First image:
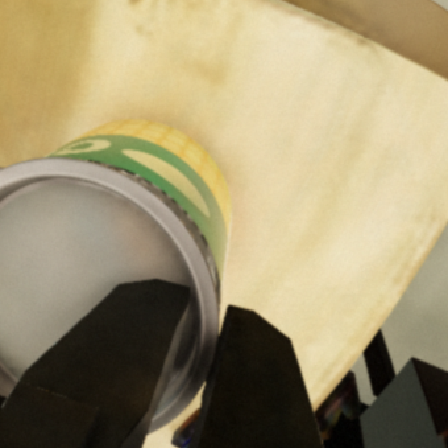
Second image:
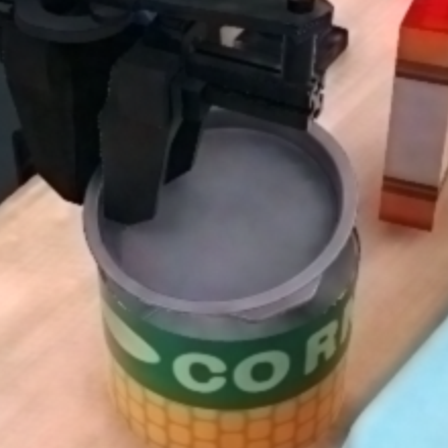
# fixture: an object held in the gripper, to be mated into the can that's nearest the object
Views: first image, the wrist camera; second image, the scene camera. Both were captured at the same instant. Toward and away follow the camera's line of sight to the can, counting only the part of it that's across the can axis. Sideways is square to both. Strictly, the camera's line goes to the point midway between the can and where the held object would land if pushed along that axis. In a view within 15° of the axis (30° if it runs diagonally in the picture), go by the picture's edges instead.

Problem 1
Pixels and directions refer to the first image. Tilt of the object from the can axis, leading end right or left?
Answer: right
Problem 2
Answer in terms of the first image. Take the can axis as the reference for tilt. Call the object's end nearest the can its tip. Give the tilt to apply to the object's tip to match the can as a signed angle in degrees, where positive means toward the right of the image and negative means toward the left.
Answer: -5.2°
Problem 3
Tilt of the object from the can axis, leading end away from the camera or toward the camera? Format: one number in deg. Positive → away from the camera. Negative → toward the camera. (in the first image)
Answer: 9.6
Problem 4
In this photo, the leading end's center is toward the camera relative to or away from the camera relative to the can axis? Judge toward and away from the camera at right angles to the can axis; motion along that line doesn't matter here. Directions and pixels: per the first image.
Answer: toward
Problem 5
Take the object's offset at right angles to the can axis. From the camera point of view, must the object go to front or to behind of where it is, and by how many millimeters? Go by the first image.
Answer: To behind, 2.5 mm
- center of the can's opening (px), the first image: [88, 285]
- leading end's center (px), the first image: [74, 304]
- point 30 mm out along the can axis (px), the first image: [37, 363]
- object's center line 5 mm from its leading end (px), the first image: [66, 313]
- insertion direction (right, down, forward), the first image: [0.29, -0.41, 0.87]
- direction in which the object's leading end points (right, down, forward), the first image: [0.29, -0.23, 0.93]
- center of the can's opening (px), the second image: [225, 249]
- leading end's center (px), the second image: [218, 220]
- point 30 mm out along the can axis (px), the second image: [225, 159]
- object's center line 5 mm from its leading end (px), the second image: [217, 208]
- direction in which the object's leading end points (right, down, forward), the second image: [0.24, 0.56, 0.79]
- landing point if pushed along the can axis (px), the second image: [218, 255]
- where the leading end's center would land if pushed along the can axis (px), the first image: [92, 278]
